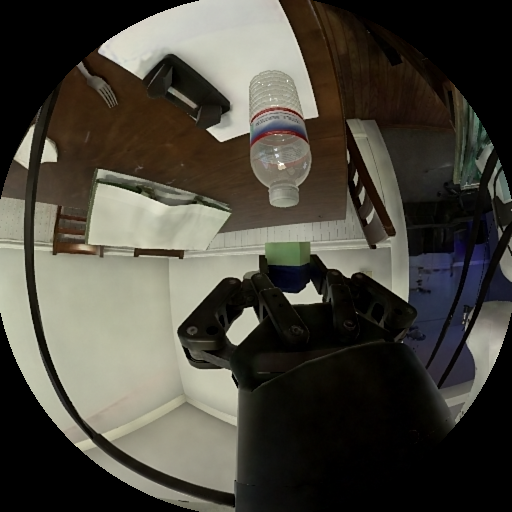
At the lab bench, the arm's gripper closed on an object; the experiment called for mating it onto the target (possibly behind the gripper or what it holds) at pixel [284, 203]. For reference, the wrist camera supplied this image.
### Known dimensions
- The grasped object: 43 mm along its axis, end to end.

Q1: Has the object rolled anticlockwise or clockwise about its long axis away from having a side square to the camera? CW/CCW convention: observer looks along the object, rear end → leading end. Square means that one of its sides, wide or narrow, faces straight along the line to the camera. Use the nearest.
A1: Anticlockwise
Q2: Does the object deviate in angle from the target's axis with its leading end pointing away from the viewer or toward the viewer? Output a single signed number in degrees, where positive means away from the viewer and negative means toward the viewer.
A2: -7
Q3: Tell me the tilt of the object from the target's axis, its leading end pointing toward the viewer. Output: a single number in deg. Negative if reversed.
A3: 7
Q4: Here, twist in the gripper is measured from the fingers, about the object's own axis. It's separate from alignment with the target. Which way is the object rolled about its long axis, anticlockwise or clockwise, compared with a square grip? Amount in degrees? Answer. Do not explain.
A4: 33° anticlockwise
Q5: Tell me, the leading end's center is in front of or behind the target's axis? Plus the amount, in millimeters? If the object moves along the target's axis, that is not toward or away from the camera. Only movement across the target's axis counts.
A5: Can't tell exactly from this view: probably between 6.0 mm in front and 6.0 mm behind. I'd look again from closer, or from another side.
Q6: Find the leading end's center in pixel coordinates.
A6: [288, 242]
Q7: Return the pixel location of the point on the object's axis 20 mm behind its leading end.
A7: [289, 264]
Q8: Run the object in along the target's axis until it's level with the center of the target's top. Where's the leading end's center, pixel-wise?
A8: [286, 202]
